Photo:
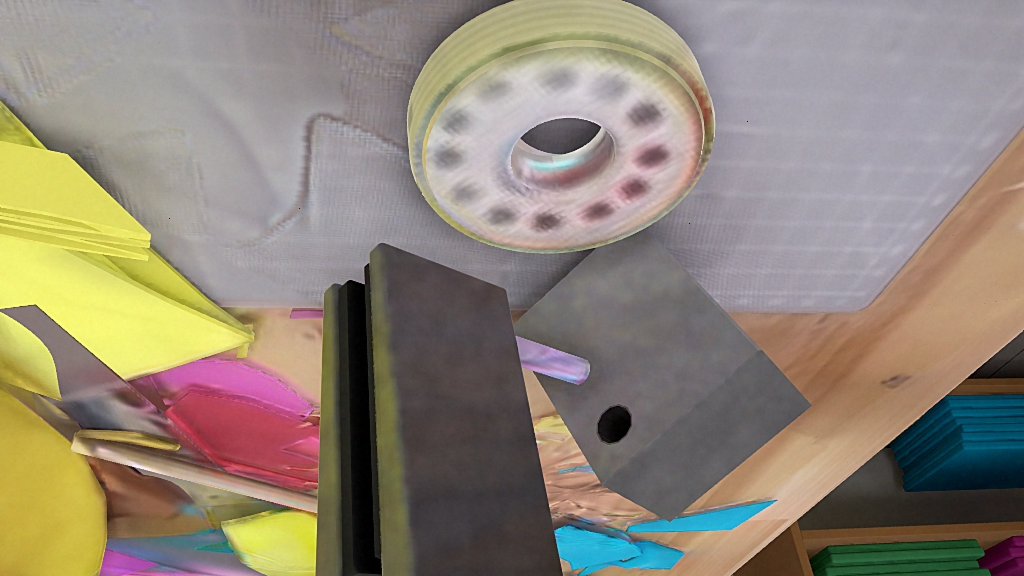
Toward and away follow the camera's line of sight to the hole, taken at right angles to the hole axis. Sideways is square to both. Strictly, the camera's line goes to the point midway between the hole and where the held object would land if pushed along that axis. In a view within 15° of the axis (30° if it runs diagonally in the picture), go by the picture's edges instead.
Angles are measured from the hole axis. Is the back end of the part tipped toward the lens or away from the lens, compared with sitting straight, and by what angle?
Away from the lens, 5°
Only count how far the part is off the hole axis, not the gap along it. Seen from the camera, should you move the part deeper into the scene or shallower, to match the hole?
Shallower
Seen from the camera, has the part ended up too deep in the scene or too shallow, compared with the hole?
Too deep
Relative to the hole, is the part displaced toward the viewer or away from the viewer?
Away from the viewer
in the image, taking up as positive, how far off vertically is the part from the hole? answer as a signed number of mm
+5.3 mm
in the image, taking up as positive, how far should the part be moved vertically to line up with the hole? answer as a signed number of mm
-5.3 mm
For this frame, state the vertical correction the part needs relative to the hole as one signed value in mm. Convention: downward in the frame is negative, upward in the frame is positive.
-5.3 mm
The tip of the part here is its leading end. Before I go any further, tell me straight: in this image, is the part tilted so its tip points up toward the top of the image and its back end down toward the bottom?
Yes
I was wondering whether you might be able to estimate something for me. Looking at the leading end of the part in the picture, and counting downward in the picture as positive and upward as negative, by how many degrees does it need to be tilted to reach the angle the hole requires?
+12°
